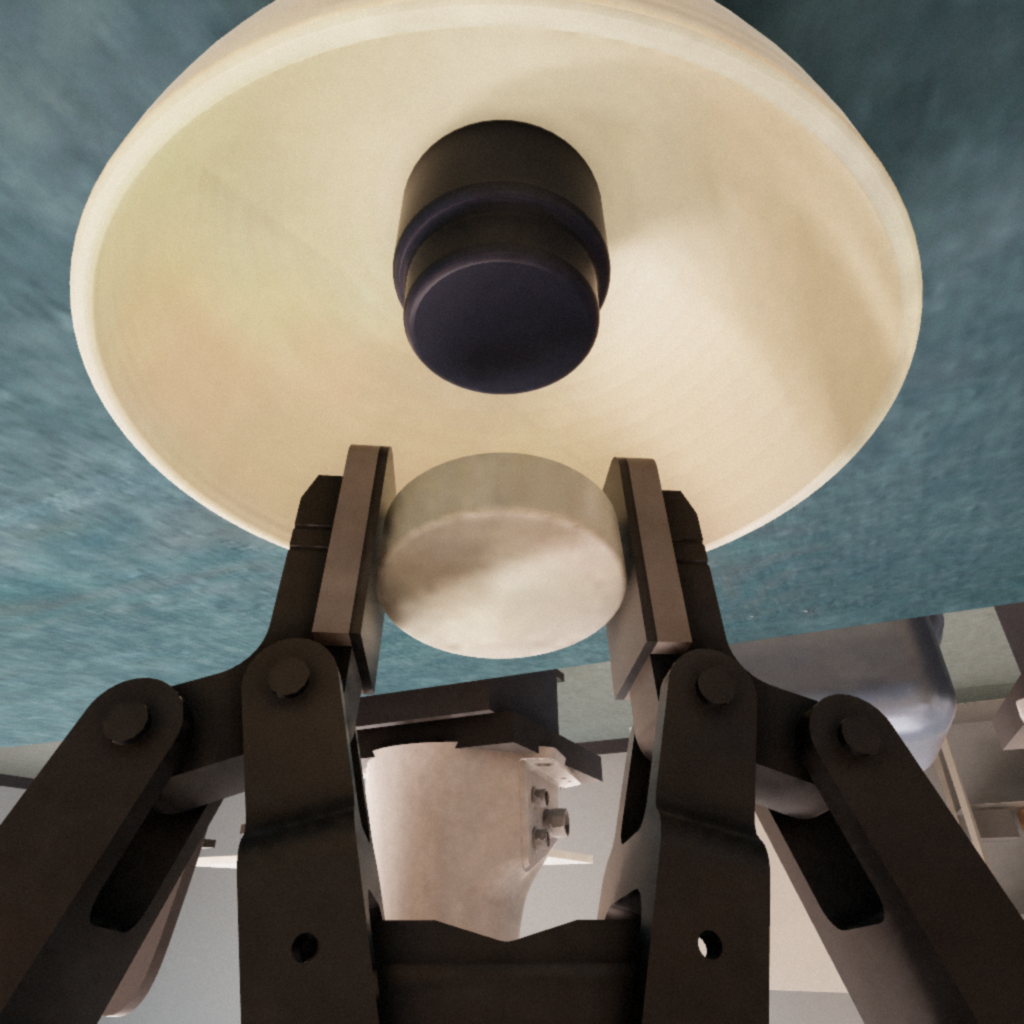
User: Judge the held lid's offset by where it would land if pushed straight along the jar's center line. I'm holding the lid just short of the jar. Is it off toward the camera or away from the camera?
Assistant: It's off away from the camera.

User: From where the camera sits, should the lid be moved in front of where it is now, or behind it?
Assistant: in front

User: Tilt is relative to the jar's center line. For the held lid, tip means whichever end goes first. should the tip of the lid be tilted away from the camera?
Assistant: no

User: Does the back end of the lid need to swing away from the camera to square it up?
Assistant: Yes

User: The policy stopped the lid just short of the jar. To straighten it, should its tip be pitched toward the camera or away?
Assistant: Its tip should be pitched toward the camera.
